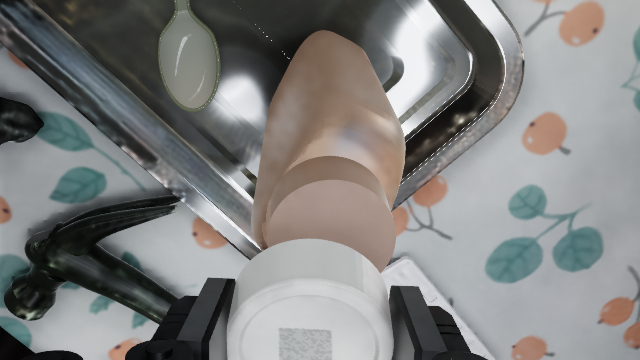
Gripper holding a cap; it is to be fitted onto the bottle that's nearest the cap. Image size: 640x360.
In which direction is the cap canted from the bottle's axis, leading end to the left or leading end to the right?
right
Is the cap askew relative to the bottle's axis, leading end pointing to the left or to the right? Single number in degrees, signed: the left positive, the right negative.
-2
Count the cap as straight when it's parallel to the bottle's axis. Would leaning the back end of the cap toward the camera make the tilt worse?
No
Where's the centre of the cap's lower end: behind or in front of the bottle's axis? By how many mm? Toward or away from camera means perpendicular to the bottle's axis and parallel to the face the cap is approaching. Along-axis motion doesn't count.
behind, 10 mm
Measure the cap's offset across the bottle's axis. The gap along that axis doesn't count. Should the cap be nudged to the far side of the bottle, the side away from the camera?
No
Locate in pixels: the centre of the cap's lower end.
(310, 303)
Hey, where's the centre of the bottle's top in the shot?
(331, 239)
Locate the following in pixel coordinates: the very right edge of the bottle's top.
(397, 235)
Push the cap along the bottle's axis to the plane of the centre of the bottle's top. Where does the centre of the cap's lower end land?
(309, 270)
